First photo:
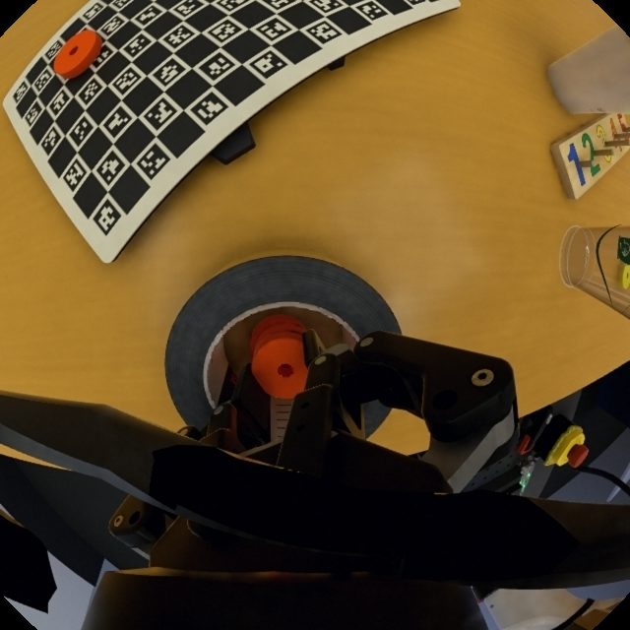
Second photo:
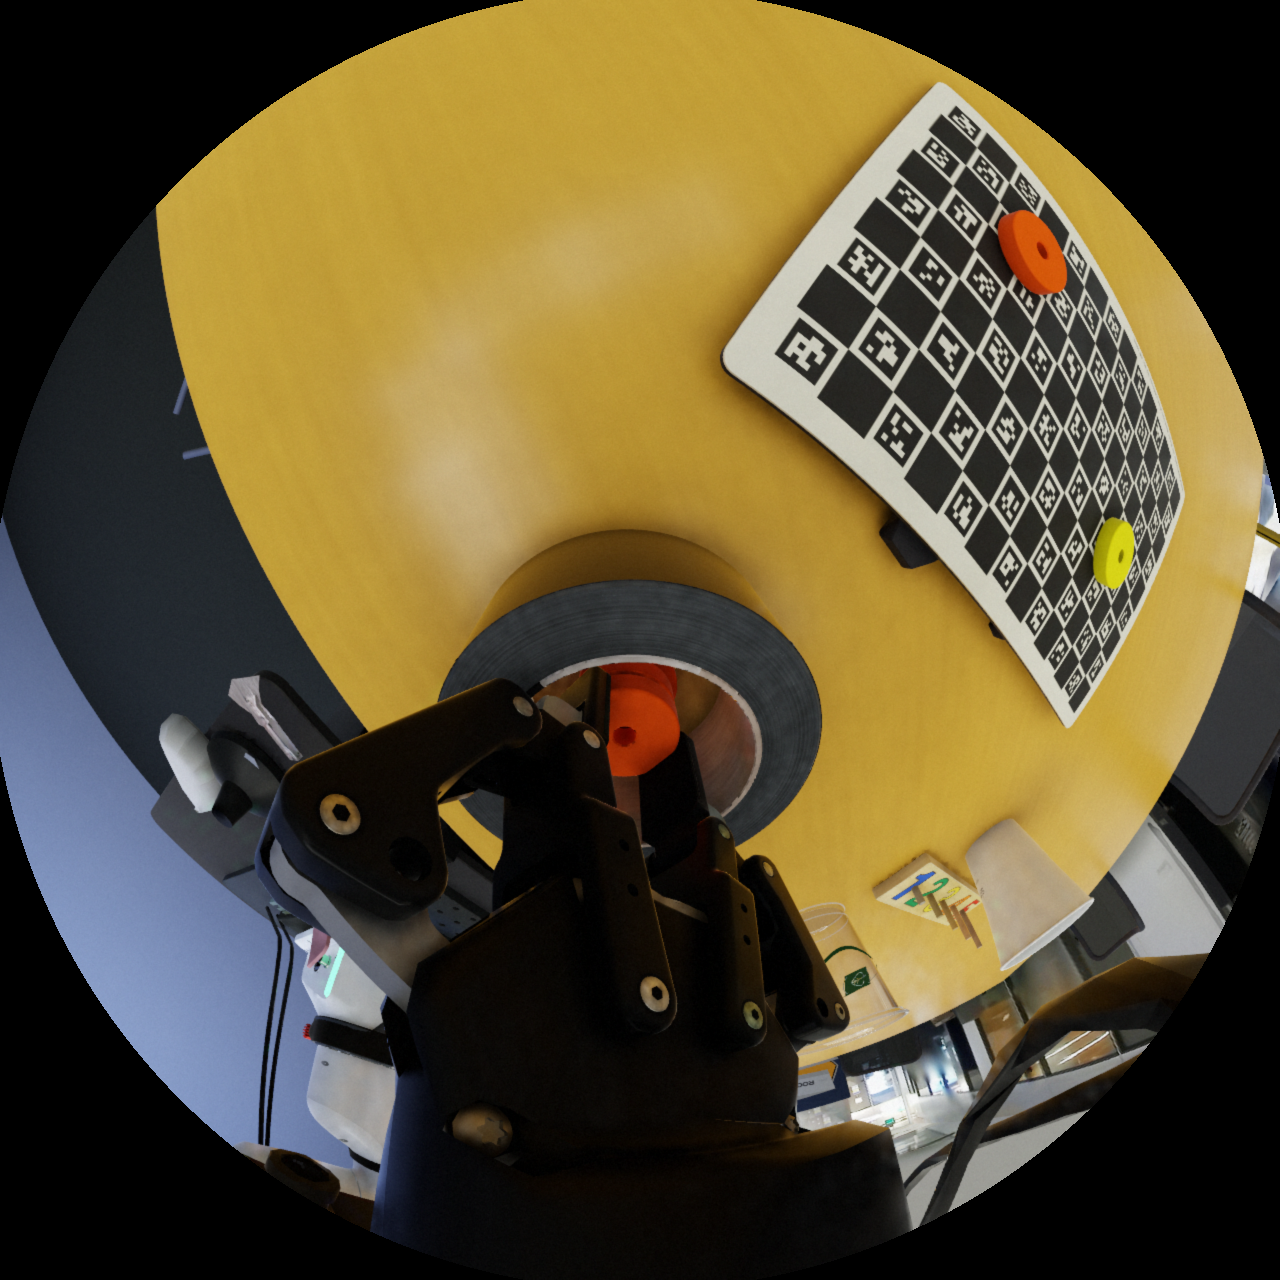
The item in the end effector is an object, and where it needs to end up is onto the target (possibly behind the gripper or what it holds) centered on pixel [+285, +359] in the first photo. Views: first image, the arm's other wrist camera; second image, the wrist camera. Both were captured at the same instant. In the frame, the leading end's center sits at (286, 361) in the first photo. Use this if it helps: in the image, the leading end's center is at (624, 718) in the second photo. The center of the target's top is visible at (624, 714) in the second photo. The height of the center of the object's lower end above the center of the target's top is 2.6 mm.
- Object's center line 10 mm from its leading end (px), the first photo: (285, 370)
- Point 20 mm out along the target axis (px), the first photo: (287, 377)
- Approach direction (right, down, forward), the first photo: [-0.14, -0.30, 0.94]
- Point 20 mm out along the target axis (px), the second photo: (625, 753)
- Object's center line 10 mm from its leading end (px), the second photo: (624, 736)
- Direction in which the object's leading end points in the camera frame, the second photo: [-0.04, -0.42, 0.91]
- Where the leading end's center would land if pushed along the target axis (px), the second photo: (624, 714)
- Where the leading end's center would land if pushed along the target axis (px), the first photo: (285, 359)
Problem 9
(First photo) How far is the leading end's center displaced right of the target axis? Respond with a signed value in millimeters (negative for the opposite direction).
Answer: 0.0
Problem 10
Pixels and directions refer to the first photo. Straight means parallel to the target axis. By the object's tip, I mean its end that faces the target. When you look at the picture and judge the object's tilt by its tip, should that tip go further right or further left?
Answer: The tip should go further left.
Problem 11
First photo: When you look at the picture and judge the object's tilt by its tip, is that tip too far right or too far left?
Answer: The tip is too far right.
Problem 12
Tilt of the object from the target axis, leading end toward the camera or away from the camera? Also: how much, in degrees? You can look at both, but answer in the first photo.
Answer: 0 degrees
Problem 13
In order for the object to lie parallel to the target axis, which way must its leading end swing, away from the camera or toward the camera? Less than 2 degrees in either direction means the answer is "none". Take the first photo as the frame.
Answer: none
